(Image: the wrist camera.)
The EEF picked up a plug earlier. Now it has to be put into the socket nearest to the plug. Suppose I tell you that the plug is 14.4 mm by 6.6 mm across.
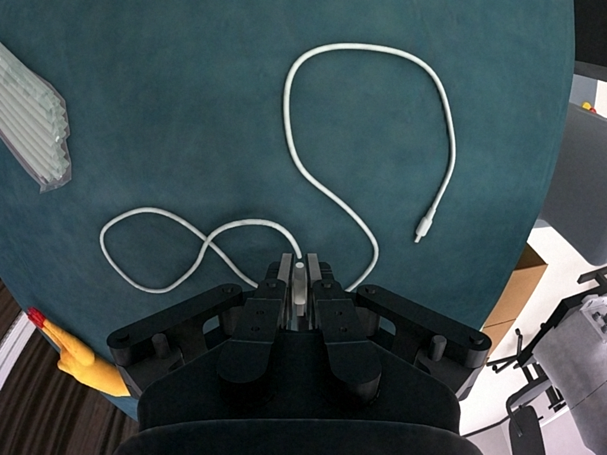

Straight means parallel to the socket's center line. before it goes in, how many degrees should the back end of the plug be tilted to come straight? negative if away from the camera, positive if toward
-5°
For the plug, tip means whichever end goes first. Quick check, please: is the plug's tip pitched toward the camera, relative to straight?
No
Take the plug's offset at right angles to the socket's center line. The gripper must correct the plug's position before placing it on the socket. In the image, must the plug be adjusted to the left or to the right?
To the right
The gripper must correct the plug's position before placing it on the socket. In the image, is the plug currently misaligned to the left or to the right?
To the left
